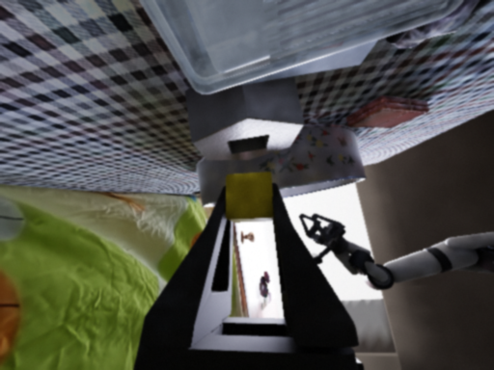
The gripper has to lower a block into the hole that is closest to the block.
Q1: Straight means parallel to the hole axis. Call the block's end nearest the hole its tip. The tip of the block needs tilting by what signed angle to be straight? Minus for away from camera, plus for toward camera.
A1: +9°
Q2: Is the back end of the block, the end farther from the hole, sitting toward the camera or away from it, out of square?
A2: Toward the camera
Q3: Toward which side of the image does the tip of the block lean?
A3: Right
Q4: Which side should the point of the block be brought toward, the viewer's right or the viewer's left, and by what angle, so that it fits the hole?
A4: The viewer's left, 7°
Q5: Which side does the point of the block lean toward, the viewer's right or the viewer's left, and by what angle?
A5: The viewer's right, 7°
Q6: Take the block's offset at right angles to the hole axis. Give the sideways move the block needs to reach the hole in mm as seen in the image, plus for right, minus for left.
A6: +2.8 mm
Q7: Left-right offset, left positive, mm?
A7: 2.8 mm
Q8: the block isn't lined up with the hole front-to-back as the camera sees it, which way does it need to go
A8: back, away from the camera
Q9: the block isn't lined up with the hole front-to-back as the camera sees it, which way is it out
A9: forward, toward the camera
